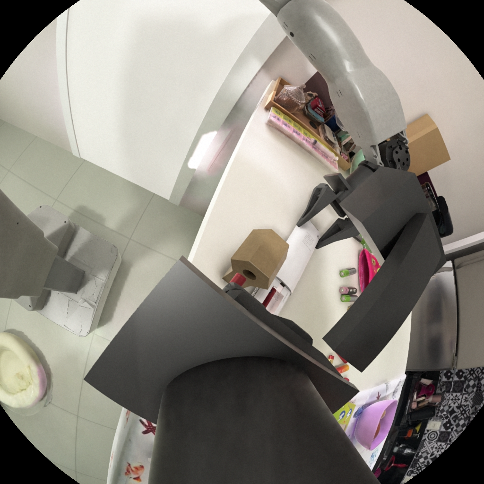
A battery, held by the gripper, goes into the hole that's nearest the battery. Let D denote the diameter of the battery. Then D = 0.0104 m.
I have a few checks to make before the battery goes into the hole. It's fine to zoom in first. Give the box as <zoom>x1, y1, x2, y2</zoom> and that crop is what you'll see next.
<zoom>200, 210, 300, 310</zoom>
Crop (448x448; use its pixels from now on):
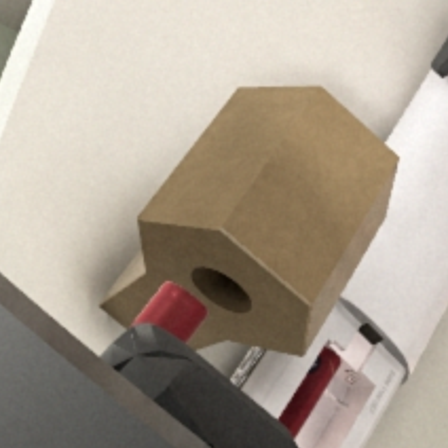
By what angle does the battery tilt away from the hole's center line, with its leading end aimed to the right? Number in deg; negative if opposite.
2.2
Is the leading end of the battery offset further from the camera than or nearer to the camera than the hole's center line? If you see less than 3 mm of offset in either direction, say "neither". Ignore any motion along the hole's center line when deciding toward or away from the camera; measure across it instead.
nearer
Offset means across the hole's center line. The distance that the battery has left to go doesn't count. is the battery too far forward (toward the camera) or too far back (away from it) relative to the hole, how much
too far forward, 23.7 mm
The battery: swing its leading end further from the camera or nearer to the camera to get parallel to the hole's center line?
further
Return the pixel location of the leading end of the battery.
(188, 295)
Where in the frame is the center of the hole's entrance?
(221, 290)
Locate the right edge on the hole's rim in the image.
(250, 310)
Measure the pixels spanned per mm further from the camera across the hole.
1.9
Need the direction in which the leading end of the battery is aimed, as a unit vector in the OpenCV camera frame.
[0.60, -0.74, 0.30]
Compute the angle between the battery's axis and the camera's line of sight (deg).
80.1
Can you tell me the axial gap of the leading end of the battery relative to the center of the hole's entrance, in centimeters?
1.55
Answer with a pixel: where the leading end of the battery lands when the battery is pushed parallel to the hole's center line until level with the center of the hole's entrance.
(231, 235)
